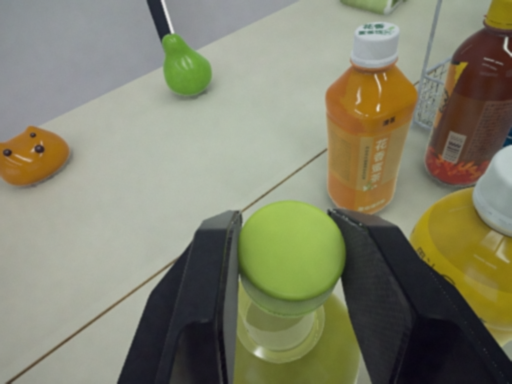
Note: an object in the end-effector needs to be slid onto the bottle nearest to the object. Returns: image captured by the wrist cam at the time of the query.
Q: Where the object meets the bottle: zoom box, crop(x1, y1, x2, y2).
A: crop(210, 160, 400, 350)
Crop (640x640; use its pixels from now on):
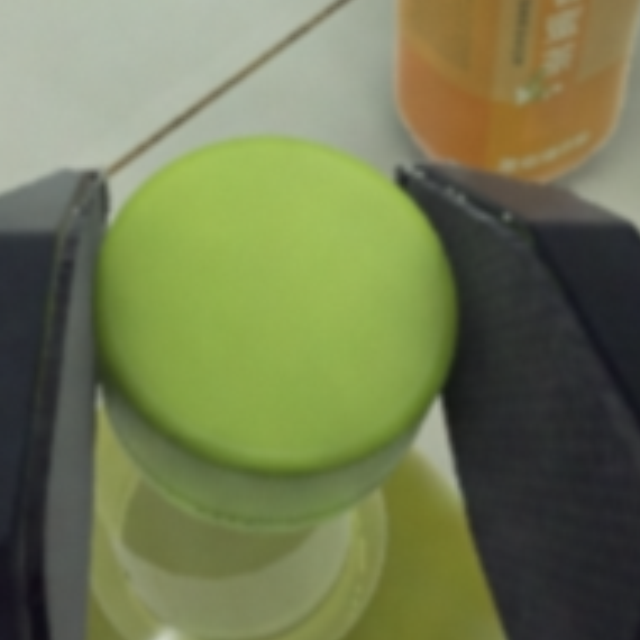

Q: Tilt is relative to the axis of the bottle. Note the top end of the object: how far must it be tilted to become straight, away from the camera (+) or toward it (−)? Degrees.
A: 11°

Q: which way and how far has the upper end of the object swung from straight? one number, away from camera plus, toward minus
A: -11°
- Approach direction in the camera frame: [0.16, 0.67, 0.72]
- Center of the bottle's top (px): (213,446)
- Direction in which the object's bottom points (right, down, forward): [0.02, 0.55, 0.84]
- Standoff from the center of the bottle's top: 5.6 mm
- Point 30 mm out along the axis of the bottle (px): (163,261)
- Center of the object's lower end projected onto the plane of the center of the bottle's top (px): (264,395)
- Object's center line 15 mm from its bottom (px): (271,301)
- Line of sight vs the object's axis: 20°
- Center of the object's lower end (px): (259,366)
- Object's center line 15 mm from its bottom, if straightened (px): (242,273)

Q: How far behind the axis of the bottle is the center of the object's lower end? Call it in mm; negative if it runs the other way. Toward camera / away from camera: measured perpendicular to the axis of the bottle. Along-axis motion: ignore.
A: 3.9

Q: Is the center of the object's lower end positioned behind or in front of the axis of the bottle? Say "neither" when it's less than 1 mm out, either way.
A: Behind
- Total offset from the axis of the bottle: 6.9 mm
